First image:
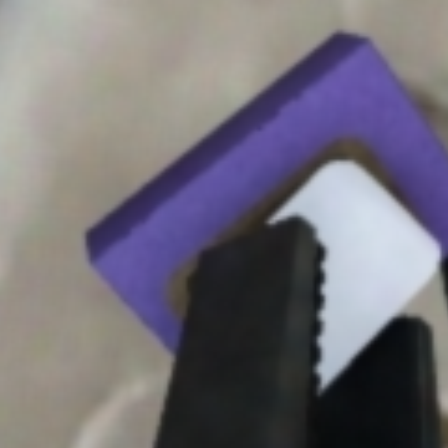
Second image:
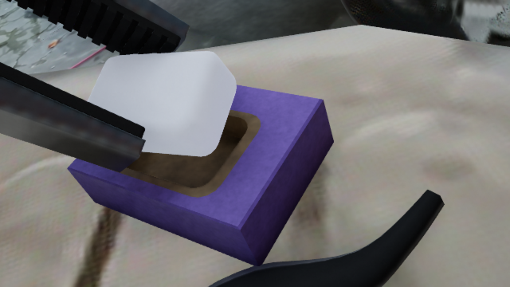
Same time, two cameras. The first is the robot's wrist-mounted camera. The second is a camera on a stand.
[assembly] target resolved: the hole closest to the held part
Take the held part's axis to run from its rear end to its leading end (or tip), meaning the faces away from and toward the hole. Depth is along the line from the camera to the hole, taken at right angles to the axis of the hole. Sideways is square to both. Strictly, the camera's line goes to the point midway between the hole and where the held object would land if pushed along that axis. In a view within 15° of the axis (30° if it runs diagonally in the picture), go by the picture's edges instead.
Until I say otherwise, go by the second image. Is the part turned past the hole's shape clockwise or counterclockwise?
counterclockwise

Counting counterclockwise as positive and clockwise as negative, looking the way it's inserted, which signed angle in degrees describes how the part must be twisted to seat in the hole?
-8.6°

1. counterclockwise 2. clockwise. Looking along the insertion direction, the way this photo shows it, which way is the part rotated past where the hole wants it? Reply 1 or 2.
1

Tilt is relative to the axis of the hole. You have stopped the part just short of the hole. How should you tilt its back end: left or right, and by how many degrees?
Right, 13.6°

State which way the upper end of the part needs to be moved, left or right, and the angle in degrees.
Right, 13.6 degrees

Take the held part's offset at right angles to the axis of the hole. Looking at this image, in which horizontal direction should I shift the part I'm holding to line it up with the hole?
To the left.

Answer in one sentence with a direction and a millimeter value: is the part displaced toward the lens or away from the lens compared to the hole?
It is displaced 2.3 mm away from the lens.

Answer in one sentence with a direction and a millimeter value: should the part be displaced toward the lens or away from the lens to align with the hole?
It should be displaced 2.3 mm toward the lens.

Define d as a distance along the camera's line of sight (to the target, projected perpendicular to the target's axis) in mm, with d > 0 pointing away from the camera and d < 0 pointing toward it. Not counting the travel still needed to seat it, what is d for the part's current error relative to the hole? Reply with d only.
2.3

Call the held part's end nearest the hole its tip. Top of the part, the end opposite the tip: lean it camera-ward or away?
Away

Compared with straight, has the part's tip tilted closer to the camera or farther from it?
Farther from the camera.

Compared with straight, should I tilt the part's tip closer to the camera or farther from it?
Closer to the camera.
